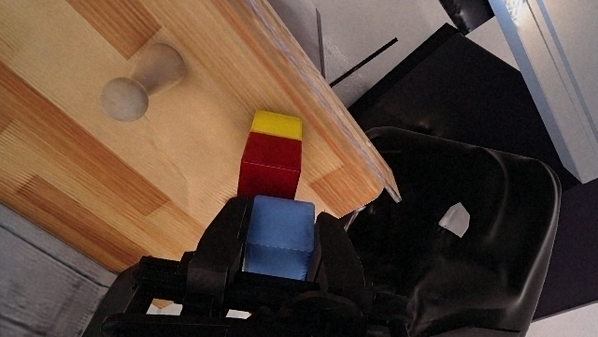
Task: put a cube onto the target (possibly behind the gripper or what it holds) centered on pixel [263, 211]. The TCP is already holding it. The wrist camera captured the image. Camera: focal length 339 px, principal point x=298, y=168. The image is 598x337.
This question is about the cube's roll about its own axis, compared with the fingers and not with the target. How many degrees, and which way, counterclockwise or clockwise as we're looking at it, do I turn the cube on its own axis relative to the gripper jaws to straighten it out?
2 degrees clockwise

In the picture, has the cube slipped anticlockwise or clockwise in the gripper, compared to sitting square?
anticlockwise

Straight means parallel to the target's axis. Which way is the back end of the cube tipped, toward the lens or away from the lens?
Away from the lens

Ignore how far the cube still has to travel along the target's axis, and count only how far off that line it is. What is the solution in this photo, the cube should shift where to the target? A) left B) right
A

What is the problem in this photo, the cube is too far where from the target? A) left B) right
B

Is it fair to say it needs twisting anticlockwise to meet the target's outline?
No

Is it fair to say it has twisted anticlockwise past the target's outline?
Yes

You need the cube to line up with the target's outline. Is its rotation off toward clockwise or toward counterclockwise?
It's off toward counterclockwise.
